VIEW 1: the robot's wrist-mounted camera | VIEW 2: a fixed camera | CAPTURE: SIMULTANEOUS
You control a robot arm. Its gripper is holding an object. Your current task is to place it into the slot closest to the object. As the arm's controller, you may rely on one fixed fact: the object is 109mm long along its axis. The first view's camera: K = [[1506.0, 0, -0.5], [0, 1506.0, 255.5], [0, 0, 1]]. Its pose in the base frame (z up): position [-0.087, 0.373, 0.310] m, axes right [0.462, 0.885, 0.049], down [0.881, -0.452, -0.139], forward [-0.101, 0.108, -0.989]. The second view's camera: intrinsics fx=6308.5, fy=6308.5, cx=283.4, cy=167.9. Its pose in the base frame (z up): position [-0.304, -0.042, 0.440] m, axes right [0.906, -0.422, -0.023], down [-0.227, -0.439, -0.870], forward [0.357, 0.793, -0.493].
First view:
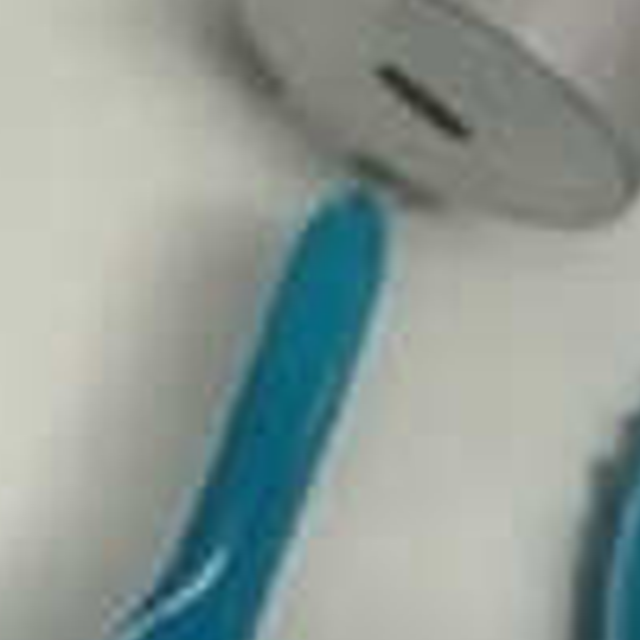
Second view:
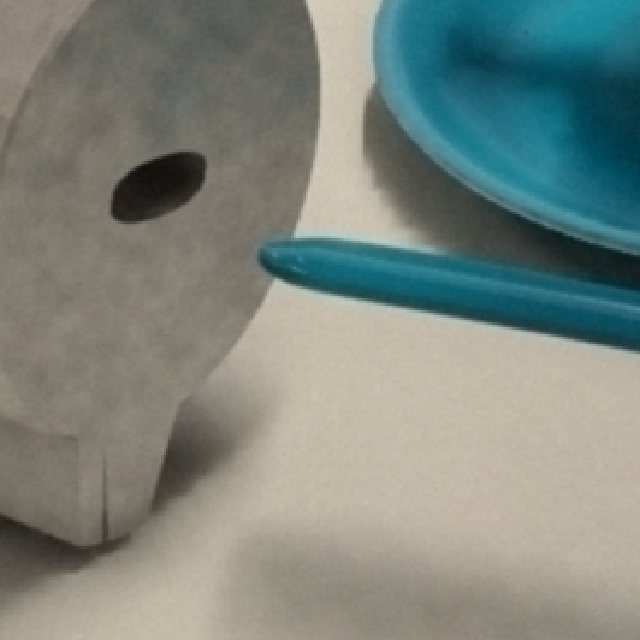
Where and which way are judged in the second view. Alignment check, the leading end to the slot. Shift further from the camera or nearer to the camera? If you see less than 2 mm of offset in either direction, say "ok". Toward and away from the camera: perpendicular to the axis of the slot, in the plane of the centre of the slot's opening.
Nearer
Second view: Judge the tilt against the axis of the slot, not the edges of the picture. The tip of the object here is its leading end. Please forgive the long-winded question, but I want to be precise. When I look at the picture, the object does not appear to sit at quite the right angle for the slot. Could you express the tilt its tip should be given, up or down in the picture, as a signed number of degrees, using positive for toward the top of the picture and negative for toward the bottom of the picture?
+9°
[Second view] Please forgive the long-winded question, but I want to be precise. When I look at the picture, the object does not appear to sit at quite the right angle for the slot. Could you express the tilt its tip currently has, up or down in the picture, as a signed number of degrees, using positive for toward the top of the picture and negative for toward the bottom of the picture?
-9°
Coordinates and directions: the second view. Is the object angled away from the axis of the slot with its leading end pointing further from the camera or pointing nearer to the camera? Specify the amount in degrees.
Nearer, 9 degrees
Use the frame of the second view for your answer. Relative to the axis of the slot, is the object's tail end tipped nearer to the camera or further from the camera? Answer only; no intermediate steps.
Further
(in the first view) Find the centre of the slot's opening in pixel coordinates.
(422, 103)
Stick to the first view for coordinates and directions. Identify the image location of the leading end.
(363, 195)
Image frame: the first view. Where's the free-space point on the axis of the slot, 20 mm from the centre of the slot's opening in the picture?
(330, 238)
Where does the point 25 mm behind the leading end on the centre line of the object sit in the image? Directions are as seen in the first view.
(291, 388)
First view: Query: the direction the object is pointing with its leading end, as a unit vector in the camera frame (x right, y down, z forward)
[0.38, -0.91, 0.18]
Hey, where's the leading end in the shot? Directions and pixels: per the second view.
(264, 253)
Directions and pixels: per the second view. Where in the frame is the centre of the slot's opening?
(158, 187)
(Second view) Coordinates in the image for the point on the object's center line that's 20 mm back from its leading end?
(456, 289)
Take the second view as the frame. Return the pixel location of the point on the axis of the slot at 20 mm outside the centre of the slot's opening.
(323, 248)
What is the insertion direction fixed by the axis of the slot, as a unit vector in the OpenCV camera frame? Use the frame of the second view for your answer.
[-0.79, -0.29, 0.54]
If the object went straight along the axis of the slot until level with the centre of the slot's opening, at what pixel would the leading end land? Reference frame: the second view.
(165, 216)
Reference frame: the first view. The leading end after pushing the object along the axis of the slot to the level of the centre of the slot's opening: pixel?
(418, 114)
